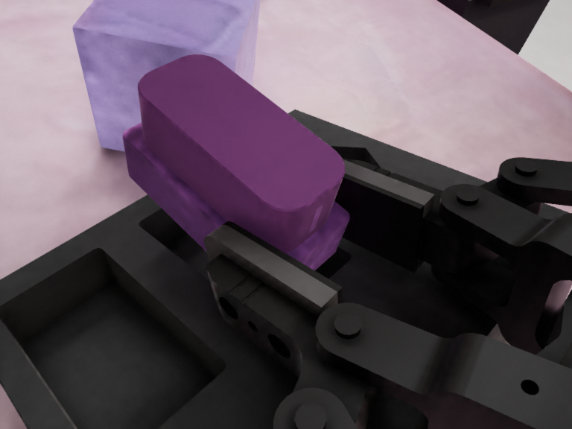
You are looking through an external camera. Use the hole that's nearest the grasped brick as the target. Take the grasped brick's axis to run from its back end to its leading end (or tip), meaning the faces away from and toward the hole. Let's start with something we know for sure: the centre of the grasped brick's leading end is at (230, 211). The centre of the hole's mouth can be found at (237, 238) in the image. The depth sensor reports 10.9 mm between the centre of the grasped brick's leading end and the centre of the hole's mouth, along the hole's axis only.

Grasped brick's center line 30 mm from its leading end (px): (237, 142)
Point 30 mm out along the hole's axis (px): (219, 160)
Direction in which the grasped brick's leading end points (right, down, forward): [-0.15, 0.59, 0.80]
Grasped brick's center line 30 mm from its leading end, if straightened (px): (210, 125)
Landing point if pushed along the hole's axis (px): (236, 237)
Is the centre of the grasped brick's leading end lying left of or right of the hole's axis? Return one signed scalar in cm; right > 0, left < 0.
-0.03
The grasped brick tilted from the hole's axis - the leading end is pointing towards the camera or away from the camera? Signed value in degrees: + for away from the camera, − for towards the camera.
17
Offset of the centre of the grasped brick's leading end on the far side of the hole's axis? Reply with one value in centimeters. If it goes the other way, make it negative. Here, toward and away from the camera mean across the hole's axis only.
0.06
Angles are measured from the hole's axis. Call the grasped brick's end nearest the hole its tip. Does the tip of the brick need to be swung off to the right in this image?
Yes.
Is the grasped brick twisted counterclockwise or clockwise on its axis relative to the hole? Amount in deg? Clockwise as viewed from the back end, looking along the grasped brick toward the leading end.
Counterclockwise, 1°
